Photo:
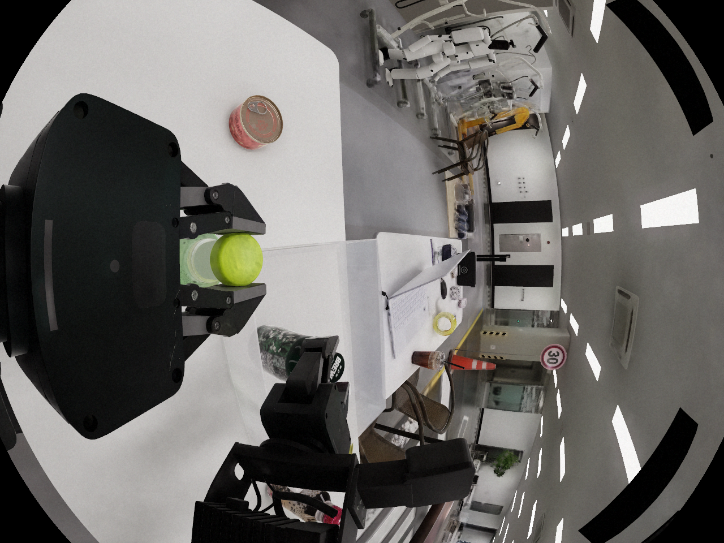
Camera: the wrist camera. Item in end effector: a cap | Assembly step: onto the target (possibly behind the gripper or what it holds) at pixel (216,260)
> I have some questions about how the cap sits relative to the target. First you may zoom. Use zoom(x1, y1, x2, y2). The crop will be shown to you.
zoom(170, 210, 270, 310)
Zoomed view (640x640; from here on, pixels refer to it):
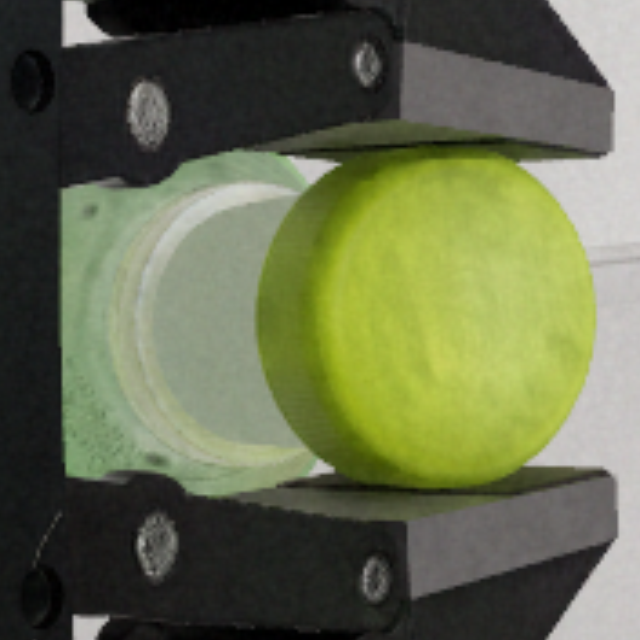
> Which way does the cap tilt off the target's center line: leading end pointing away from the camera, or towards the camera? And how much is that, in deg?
Away, 2 degrees
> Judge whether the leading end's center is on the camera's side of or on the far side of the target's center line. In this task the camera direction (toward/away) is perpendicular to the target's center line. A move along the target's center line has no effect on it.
Camera's side
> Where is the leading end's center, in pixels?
x=403, y=318
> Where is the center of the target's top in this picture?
x=299, y=321
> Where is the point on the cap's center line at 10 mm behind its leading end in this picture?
x=457, y=316
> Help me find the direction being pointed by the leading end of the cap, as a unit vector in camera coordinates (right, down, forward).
[-0.82, -0.02, 0.57]
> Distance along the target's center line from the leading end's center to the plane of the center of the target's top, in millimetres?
25.3 mm
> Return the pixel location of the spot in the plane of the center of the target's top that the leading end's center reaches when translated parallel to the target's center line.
x=283, y=324
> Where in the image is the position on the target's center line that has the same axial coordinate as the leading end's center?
x=421, y=315
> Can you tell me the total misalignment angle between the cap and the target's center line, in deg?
2 degrees
